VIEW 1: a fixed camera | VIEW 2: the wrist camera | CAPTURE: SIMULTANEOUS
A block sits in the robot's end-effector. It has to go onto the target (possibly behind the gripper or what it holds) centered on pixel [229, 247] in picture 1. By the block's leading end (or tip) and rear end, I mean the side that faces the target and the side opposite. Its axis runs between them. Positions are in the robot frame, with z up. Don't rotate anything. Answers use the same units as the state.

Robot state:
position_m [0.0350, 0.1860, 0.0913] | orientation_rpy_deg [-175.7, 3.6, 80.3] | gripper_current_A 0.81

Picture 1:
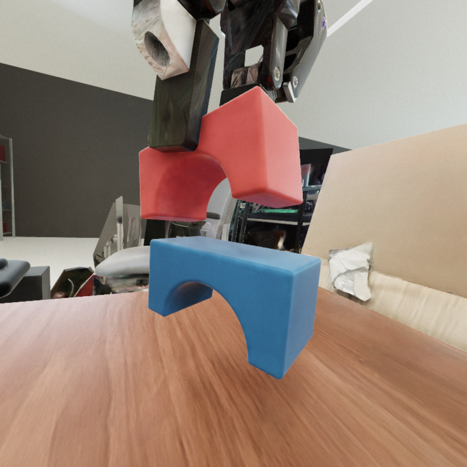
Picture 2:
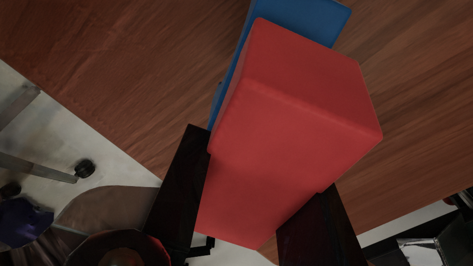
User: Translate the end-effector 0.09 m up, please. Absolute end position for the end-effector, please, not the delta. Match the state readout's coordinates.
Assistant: [0.0350, 0.1860, 0.1813]
